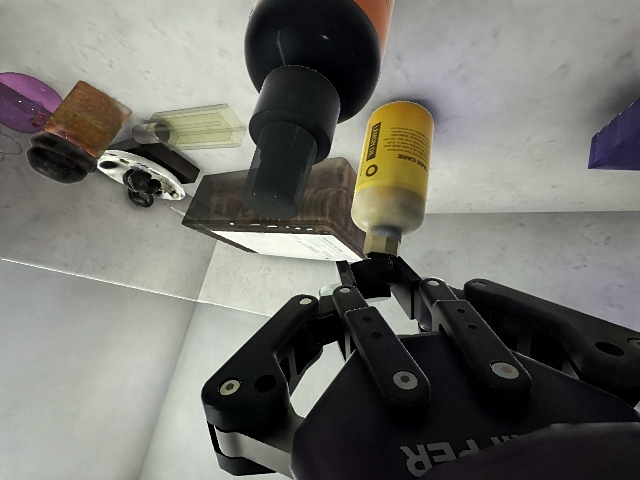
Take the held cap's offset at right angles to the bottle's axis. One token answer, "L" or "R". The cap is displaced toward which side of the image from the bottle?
L
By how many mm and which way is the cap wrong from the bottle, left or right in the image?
6.1 mm left
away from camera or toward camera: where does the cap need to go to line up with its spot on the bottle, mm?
away from camera, 6.3 mm
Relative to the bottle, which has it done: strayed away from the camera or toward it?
toward
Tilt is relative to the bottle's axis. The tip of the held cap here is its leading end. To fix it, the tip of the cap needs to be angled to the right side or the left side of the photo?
It needs to be angled to the right side.
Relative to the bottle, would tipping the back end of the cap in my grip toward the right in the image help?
No
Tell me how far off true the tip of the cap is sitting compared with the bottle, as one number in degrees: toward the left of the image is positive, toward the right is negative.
18°
